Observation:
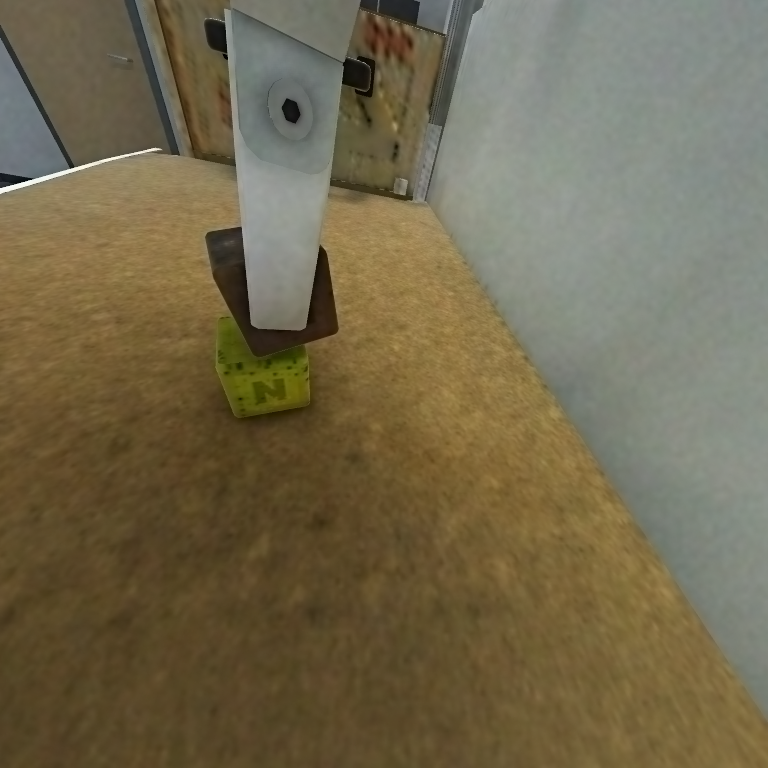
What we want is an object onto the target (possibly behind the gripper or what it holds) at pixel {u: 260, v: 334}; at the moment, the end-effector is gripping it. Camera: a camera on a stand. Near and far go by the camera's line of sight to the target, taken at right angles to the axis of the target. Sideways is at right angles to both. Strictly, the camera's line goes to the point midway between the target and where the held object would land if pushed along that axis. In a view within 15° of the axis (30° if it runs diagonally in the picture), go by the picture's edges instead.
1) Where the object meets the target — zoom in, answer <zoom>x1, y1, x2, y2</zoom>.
<zoom>130, 210, 410, 490</zoom>
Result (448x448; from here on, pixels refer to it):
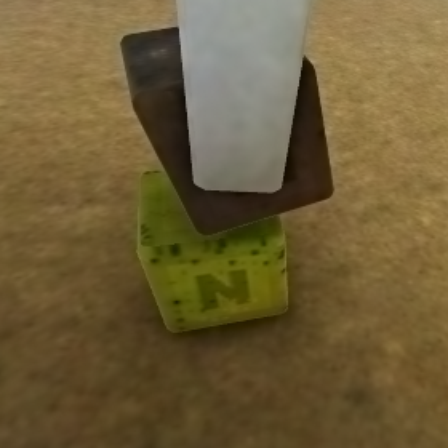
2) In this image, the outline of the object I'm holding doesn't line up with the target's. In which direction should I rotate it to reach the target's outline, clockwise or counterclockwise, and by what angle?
Clockwise, 6°.
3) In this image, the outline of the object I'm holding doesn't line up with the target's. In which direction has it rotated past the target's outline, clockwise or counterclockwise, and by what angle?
Counterclockwise, 6°.
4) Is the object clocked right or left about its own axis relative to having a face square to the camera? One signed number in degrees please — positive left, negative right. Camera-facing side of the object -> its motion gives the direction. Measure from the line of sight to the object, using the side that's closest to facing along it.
-4
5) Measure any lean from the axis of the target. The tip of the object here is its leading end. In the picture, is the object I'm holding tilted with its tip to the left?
No
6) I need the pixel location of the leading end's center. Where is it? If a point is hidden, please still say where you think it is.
(255, 183)
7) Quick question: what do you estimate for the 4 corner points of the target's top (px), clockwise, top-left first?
(139, 168), (263, 162), (283, 232), (136, 248)
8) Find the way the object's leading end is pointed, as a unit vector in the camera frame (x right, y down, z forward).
[0.00, 0.65, 0.76]
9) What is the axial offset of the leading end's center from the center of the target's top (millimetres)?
5.4
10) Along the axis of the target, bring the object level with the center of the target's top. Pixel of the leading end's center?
(256, 198)
